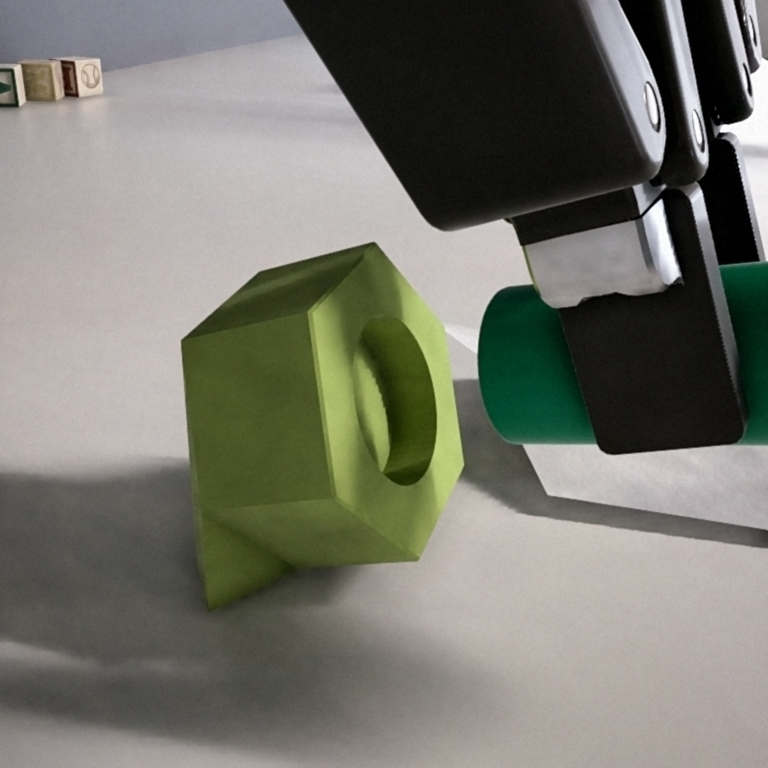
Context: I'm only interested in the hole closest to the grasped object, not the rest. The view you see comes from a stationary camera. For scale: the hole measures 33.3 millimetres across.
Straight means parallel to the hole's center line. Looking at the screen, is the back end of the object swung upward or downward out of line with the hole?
downward
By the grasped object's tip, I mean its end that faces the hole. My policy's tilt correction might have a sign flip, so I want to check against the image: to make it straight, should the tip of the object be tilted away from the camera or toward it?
The tip should be tilted toward the camera.
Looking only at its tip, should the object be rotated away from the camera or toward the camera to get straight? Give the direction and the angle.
Toward the camera, 4°
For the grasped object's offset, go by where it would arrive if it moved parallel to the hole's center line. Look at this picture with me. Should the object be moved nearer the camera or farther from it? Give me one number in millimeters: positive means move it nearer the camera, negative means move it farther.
+3 mm
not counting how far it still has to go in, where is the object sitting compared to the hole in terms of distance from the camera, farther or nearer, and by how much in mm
farther, 3 mm
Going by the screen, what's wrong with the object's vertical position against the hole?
It's high
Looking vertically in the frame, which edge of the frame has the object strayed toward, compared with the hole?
The top edge
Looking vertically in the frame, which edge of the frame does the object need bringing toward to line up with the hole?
The bottom edge
